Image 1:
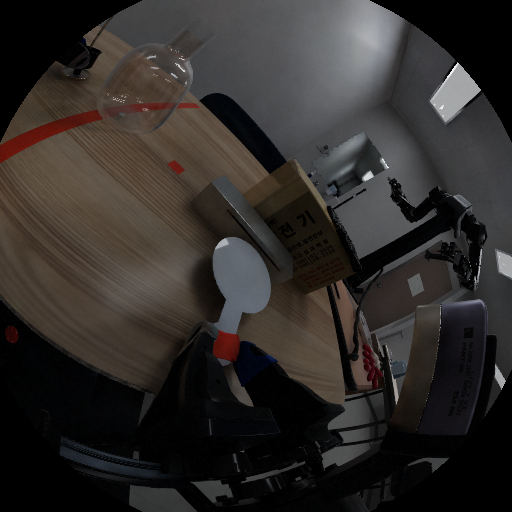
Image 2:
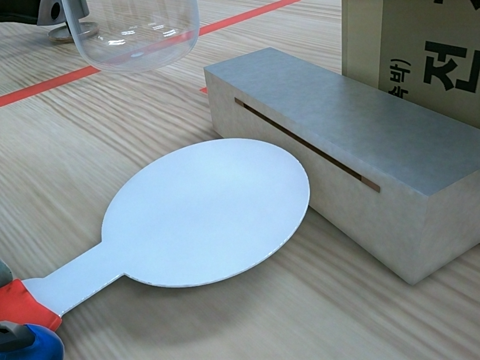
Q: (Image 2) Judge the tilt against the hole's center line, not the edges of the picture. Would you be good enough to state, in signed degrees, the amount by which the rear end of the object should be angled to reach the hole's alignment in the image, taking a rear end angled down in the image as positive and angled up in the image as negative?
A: -9°

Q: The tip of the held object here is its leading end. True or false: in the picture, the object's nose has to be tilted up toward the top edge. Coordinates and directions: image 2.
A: False

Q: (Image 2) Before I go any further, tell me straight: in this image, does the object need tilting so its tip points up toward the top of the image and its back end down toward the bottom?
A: No

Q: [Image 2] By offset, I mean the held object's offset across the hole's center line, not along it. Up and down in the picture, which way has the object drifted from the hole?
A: Down
